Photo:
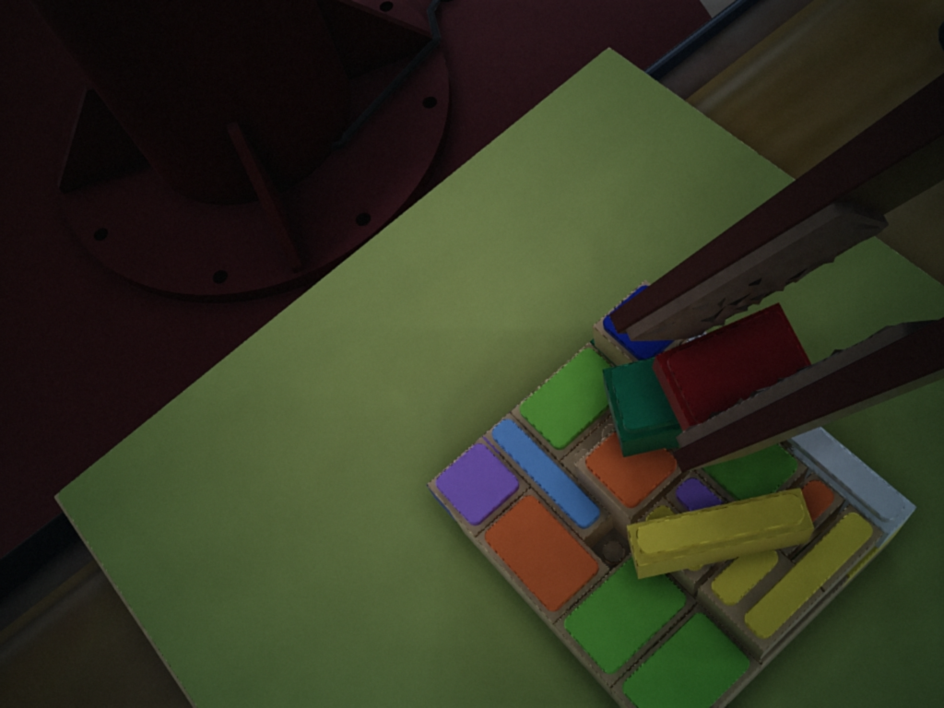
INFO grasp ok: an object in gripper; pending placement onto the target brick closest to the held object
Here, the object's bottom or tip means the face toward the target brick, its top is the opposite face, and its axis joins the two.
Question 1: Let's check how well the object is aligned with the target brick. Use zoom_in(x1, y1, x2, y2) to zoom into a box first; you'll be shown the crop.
zoom_in(500, 190, 910, 600)
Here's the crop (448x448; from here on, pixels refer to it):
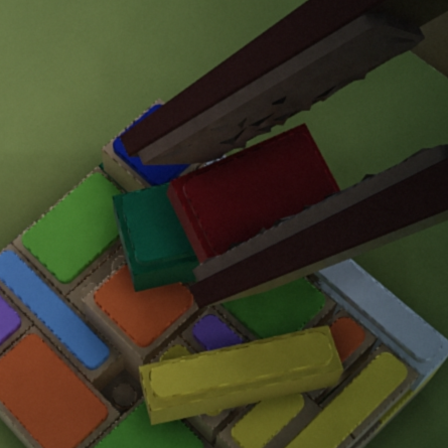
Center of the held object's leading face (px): (251, 207)
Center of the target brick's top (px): (211, 209)
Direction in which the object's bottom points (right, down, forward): [0.11, 0.23, 0.97]
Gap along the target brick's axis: 5 mm
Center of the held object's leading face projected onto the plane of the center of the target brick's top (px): (249, 218)
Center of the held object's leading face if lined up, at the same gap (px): (212, 198)
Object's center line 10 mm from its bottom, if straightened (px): (255, 181)
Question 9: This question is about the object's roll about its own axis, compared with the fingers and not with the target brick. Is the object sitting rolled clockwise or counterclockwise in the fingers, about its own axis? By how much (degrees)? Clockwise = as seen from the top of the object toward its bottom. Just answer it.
Counterclockwise, 1°
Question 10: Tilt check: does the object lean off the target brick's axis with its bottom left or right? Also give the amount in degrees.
Left, 6°
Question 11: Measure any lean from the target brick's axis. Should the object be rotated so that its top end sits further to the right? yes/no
no
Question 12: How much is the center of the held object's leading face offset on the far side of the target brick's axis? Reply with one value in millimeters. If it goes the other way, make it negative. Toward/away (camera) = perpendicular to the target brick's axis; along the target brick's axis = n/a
-1
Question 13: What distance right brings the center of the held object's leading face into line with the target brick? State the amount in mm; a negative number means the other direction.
-7
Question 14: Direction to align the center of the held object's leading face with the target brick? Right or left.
Left
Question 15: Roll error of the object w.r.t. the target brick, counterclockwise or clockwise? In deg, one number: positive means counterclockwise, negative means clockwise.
11
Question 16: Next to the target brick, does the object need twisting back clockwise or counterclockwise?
clockwise
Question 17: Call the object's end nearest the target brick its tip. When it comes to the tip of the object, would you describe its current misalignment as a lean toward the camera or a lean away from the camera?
Away
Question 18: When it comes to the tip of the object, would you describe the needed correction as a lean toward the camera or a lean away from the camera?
Toward
